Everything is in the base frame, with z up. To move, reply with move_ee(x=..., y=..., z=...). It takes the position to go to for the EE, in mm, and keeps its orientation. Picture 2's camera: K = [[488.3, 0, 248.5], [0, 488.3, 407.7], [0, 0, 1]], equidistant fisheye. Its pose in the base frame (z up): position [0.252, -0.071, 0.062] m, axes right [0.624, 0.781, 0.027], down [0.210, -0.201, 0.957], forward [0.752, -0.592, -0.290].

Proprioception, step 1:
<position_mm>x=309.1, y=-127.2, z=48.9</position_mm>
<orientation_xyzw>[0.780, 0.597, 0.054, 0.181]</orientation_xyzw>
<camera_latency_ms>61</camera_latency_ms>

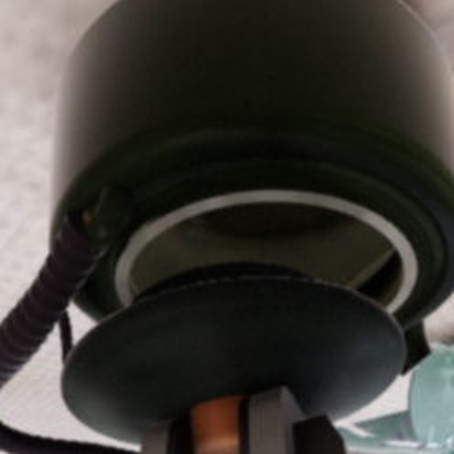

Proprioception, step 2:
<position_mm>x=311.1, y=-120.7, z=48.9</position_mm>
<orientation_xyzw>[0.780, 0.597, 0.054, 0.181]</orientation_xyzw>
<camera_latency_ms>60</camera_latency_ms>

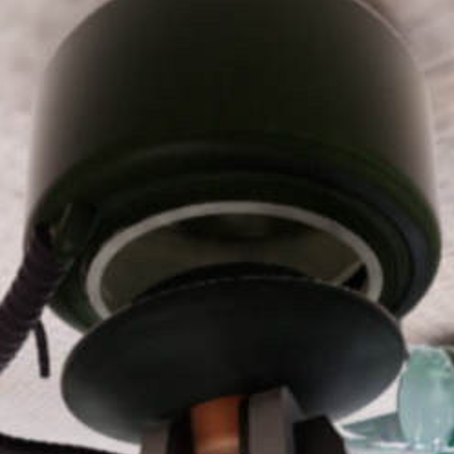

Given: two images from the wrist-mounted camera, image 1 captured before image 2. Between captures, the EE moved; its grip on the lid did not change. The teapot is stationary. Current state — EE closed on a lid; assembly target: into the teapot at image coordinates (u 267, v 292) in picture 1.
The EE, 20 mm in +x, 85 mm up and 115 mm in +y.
move_ee(x=331.1, y=-5.7, z=133.9)
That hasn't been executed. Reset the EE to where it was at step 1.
move_ee(x=309.1, y=-127.2, z=48.9)
